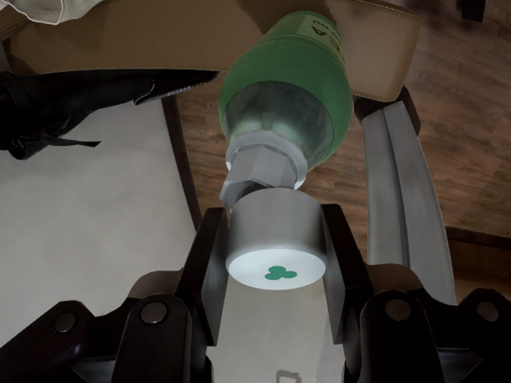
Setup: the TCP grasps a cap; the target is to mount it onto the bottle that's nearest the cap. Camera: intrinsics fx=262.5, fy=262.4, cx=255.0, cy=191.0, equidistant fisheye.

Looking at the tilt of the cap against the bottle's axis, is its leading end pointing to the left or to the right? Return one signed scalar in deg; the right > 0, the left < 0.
-12
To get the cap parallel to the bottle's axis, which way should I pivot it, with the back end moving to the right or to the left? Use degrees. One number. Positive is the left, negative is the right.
+12
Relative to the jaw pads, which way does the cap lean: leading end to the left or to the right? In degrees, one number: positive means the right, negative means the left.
+1
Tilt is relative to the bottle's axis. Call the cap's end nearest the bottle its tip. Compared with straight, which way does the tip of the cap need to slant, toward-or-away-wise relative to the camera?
Toward the camera
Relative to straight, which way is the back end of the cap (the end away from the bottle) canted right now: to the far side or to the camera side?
Camera side
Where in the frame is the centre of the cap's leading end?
(277, 219)
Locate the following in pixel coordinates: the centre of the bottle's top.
(253, 203)
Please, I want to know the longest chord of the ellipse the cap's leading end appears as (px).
92
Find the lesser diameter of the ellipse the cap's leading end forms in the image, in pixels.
55
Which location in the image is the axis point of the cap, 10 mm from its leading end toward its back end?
(277, 245)
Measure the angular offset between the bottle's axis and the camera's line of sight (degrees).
52
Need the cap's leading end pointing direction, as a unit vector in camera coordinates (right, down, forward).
[0.04, -0.73, 0.68]
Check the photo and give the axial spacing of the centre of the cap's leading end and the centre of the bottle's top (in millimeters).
3.8
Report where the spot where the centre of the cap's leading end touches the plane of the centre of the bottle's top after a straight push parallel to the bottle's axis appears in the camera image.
(279, 210)
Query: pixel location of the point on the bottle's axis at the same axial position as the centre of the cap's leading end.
(250, 212)
